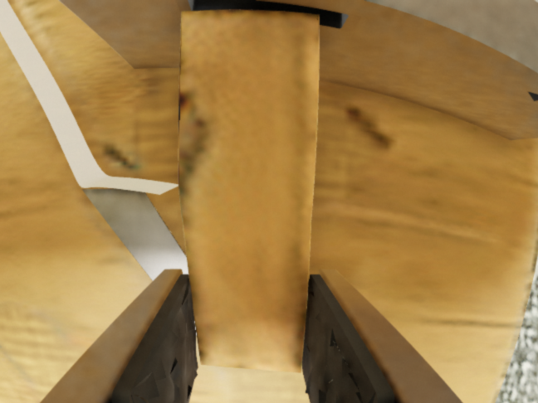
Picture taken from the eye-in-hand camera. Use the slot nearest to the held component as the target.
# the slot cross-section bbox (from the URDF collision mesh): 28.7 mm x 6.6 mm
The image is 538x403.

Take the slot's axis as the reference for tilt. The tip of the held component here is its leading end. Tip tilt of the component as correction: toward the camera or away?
As correction, the tip should be tilted 7° away from the camera.
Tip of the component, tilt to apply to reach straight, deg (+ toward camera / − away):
-7°
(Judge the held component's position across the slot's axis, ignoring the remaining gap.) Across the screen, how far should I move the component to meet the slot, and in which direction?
3 mm to the right
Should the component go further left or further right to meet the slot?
right
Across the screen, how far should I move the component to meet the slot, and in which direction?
3 mm to the right
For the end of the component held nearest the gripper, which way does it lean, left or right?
right
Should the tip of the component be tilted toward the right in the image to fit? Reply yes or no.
yes
